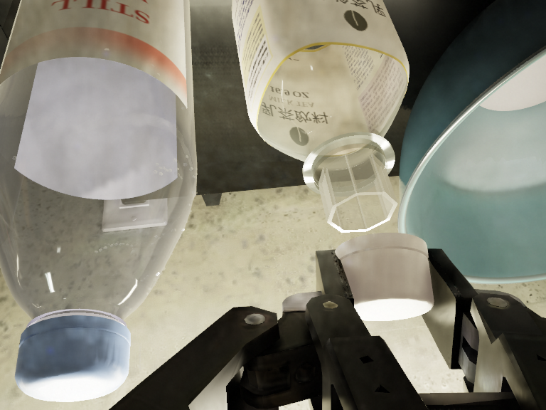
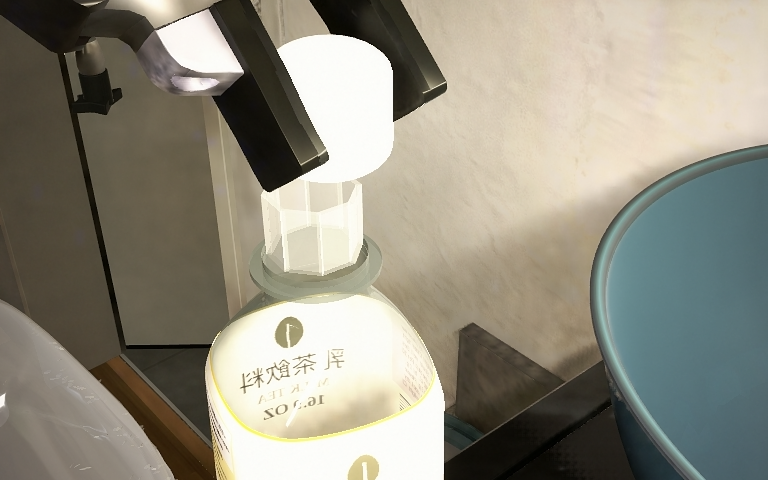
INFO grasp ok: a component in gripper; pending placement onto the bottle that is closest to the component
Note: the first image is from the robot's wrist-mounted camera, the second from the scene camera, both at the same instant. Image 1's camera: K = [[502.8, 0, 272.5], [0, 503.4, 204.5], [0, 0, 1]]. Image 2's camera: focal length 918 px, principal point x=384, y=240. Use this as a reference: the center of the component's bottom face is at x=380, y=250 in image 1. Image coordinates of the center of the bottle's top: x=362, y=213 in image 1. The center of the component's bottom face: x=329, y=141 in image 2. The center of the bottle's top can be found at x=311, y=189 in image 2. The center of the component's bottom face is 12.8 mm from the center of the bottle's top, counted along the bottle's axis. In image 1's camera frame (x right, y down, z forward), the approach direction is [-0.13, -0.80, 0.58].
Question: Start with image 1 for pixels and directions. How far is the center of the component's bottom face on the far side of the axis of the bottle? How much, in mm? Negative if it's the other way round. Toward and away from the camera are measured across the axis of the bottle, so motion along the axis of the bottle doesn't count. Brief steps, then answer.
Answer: Image 1: leading end at x=380, y=250, bottle at x=362, y=213
Image 2: leading end at x=329, y=141, bottle at x=311, y=189
Let g be the gap along the axis, d the offset away from image 1's camera, and s the offset to the right in image 1
s ≈ 2.2 mm
In image 1 it looks 13.0 mm out along the axis: 0.84 g + 0.54 d = 13.0
In image 2 it looks 10.8 mm out along the axis: 0.87 g - 0.3 d + 0.4 s = 10.8
Solving: g = 12.8 mm, d = 4.1 mm
Answer: 4.1

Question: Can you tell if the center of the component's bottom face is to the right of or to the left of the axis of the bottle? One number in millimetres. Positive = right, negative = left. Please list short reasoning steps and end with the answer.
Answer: Leading end at x=380, y=250, bottle at x=362, y=213
Gap along the axis ≈ 12.8 mm
Pushed straight on, it lands at x=370, y=217
Its miss has a component of 6.8 px right
Scale that way ≈ 3.03 px/mm
Offset = 6.8 / 3.03 = 2.2 mm
Answer: 2.2

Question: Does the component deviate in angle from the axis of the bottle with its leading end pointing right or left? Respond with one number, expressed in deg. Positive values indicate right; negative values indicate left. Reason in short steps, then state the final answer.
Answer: Leading end at x=380, y=250
10 mm back along its center line: x=383, y=279
If it were straight, that would be at x=388, y=277
The difference has a component of 5.3 px left
At about 3.25 px/mm, that's 5.3 / 3.25 = 1.6 mm
Its rear end leans asin(1.6 / 10) = 9° that way, so its leading end points right
Answer: 9

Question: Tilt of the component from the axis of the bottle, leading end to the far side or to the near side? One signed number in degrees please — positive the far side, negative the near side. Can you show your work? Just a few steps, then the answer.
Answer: If it were straight, the component would be seen about 62° from end-on
It's seen about 69° from end-on
Its rear end leans 69 - 62 = 7° to the far side, so its leading end points to the near side
Answer: -7
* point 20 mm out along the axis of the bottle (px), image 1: x=377, y=265
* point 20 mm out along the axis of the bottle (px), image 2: x=307, y=111
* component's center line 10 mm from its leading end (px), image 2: x=328, y=105
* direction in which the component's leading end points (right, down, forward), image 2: [-0.02, 0.71, 0.71]
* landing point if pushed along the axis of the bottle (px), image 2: x=330, y=189

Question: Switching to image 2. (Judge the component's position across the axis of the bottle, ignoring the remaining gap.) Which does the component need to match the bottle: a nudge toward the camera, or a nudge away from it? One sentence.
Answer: It needs a nudge away from the camera.
